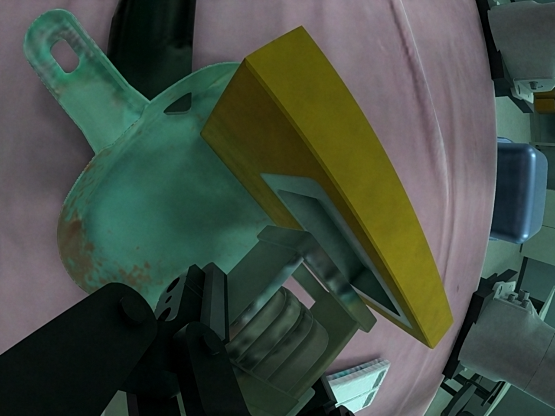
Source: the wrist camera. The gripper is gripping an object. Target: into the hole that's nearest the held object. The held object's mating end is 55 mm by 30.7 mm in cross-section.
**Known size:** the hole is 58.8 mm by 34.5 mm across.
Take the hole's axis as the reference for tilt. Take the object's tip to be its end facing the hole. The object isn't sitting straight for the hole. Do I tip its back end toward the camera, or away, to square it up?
Away
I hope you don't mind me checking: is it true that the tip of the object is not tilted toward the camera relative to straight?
Yes
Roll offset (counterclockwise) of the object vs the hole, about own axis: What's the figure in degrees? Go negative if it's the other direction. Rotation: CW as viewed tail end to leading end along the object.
1.2
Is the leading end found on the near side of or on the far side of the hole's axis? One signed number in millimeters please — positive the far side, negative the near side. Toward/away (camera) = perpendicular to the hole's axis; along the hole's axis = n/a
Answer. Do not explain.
15
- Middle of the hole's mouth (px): [341, 255]
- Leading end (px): [324, 275]
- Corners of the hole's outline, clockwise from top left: [273, 187], [323, 200], [402, 318], [349, 283]
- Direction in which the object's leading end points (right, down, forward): [0.65, -0.68, 0.34]
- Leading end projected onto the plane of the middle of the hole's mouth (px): [337, 262]
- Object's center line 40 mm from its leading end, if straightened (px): [252, 343]
